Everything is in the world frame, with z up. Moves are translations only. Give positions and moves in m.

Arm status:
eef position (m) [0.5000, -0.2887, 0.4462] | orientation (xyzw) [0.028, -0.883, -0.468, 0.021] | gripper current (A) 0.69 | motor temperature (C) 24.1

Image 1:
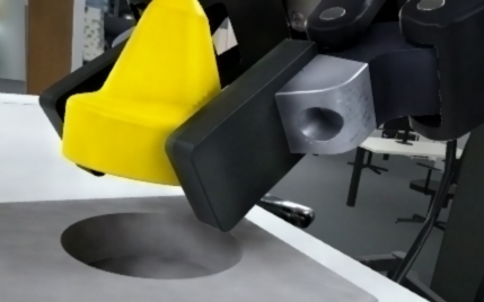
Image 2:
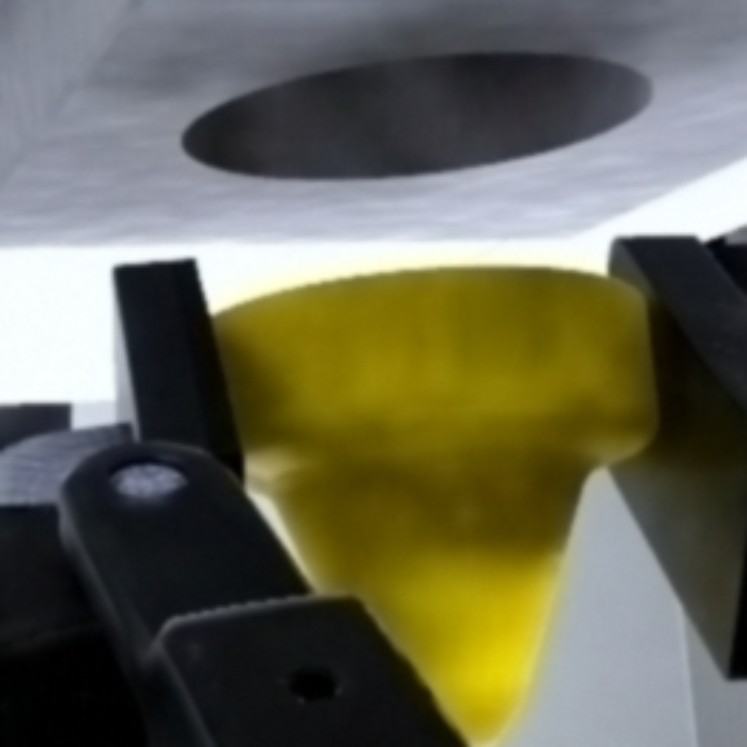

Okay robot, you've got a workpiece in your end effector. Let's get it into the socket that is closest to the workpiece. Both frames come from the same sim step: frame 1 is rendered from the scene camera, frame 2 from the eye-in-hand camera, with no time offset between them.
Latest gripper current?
0.69 A

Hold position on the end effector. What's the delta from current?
[0.0000, 0.0000, 0.0000]

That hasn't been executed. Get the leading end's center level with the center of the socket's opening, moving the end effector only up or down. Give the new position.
[0.5000, -0.2887, 0.4288]
